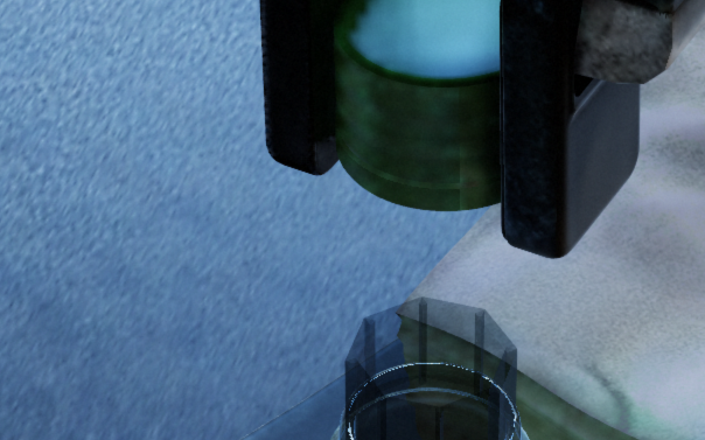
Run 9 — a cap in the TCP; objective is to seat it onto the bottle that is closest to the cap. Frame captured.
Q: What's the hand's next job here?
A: Tilt the cap's top 3.7 degrees towards the camera, pivoting on its leading end. Move the cap 2 mm left and 4 mm towards the camera. Then slide it straight on.
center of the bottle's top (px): [431, 355]
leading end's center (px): [447, 144]
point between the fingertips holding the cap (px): [449, 165]
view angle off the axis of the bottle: 46.3 degrees
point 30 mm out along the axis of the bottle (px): [433, 165]
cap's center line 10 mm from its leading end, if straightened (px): [448, 77]
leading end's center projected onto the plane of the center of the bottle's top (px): [445, 332]
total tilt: 3.9 degrees
